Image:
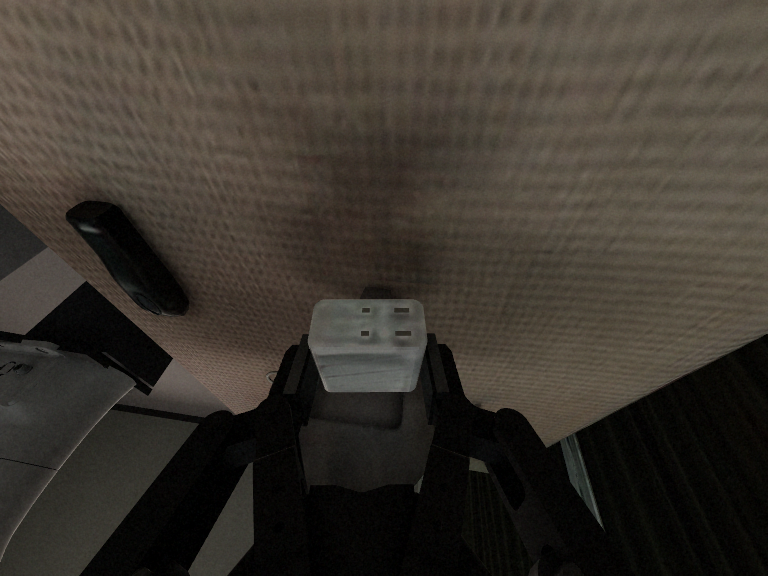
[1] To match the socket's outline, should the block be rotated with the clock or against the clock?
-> with

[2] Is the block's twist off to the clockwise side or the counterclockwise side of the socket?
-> counterclockwise

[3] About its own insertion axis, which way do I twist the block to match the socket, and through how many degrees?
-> Clockwise, through 8 degrees.

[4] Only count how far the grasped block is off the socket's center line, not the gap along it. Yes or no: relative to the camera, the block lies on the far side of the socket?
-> Yes

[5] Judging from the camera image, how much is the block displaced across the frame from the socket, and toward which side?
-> 9.4 mm toward the right

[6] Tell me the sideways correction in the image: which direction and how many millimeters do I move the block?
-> Left, 9.4 mm
